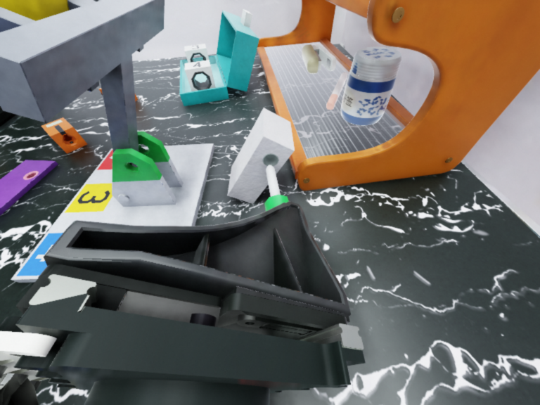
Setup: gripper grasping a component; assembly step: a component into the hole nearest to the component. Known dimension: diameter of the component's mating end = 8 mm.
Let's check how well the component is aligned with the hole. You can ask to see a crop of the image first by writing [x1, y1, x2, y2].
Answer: [220, 130, 320, 230]
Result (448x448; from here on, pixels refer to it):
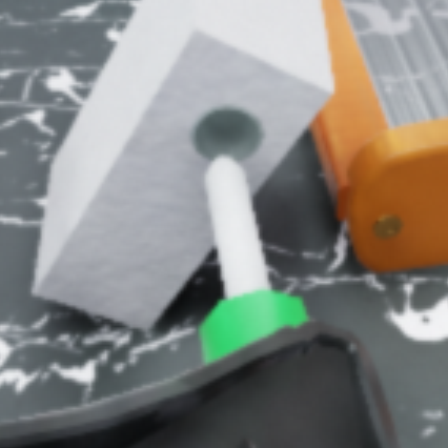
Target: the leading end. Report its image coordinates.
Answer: (222, 164)
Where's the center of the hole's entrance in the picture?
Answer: (227, 135)
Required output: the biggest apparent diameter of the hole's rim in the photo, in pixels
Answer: 64 px
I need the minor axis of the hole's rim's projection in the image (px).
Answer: 51 px
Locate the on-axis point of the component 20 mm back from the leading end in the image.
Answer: (236, 233)
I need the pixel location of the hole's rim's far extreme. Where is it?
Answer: (227, 159)
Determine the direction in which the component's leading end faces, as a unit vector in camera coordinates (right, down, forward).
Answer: [-0.13, -0.76, 0.63]
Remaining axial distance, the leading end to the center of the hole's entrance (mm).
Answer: 4 mm
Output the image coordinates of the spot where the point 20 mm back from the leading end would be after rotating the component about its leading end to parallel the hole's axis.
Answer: (223, 235)
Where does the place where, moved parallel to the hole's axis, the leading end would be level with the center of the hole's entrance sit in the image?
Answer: (221, 152)
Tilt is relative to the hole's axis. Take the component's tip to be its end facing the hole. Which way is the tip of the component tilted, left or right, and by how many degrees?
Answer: Left, 7 degrees
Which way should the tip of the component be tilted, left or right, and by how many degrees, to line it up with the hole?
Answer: Right, 7 degrees
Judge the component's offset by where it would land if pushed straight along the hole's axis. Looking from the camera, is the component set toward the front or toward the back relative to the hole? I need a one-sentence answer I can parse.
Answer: It is set toward the back.
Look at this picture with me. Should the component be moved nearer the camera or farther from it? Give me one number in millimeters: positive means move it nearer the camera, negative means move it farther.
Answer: +4 mm
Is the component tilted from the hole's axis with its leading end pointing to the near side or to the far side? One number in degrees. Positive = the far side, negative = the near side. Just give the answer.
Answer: 0
